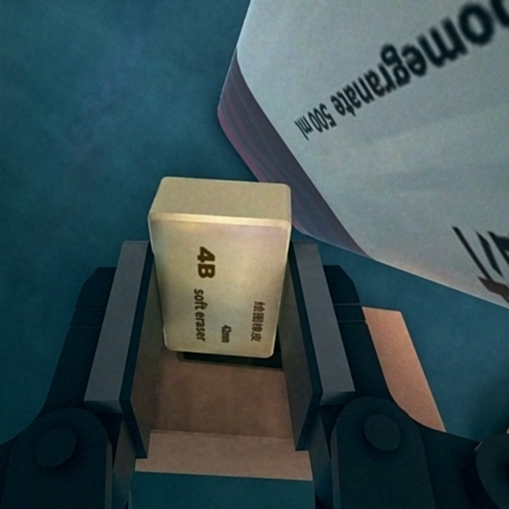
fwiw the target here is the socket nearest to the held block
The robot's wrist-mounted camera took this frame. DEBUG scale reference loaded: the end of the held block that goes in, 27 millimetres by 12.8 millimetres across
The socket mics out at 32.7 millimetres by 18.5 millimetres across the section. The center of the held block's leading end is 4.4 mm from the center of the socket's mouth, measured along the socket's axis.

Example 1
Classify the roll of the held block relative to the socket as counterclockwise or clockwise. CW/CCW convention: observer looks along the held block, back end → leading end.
Clockwise
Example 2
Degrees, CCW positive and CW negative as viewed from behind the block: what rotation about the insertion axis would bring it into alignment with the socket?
4.7°
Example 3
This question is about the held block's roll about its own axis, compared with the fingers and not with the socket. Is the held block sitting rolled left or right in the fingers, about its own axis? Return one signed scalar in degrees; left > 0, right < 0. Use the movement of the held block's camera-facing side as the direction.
6.6
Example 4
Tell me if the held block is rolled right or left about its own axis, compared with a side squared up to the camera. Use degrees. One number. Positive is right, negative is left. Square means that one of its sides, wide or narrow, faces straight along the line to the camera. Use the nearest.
-6.7
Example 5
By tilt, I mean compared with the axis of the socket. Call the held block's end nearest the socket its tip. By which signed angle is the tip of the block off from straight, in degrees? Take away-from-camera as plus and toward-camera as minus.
+3.6°
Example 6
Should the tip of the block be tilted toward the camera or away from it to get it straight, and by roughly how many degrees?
Toward the camera, 3.6°
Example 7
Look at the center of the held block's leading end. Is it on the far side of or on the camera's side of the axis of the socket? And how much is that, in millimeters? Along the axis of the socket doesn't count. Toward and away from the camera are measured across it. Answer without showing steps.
Camera's side, 5.7 mm
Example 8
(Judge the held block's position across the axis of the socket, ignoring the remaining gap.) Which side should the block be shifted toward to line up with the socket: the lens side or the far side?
the far side
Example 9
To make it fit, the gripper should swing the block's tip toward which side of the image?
Left
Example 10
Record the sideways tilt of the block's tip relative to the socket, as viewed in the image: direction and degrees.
Right, 10.0°
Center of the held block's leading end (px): (222, 335)
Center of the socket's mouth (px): (244, 336)
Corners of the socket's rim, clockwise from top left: (188, 304), (296, 317), (304, 371), (182, 358)
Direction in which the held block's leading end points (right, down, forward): [-0.04, 0.73, 0.68]
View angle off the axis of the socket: 39.3 degrees
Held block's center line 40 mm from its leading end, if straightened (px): (256, 214)
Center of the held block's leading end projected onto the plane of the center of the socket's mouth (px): (219, 346)
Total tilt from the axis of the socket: 10.6 degrees
